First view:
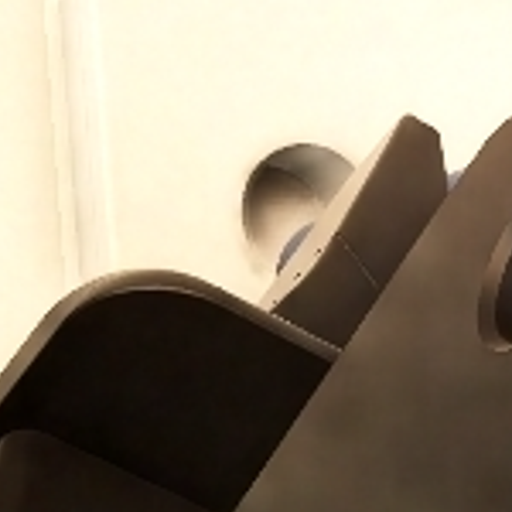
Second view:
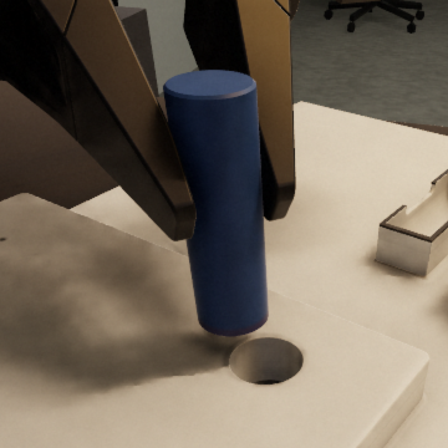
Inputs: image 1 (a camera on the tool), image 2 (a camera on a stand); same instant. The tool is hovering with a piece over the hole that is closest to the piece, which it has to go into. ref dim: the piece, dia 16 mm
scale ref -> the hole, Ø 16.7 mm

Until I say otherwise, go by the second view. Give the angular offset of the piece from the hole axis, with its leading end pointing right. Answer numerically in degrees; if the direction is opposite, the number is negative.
1

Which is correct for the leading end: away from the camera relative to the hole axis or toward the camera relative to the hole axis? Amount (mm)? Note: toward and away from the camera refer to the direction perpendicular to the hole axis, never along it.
Away, 6.6 mm

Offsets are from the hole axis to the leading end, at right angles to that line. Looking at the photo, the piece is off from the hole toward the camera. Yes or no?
No

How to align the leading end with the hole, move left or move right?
Right

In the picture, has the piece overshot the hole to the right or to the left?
It has overshot to the left.

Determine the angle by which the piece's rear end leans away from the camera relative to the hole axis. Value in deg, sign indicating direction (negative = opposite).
1

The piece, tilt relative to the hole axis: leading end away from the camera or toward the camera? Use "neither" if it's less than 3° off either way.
neither

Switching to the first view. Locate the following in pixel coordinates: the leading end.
[339, 286]

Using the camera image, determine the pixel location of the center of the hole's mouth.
[310, 214]

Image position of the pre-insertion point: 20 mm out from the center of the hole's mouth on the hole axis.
[382, 185]

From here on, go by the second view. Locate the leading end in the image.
[233, 316]

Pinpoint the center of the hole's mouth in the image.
[266, 359]

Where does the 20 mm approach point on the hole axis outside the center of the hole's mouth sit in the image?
[262, 285]

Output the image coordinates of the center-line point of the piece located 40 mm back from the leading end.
[215, 136]

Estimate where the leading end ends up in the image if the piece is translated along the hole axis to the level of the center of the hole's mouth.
[236, 343]

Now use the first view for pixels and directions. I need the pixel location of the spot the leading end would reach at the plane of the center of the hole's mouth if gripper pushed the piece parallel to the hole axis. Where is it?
[312, 294]

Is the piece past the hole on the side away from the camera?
No
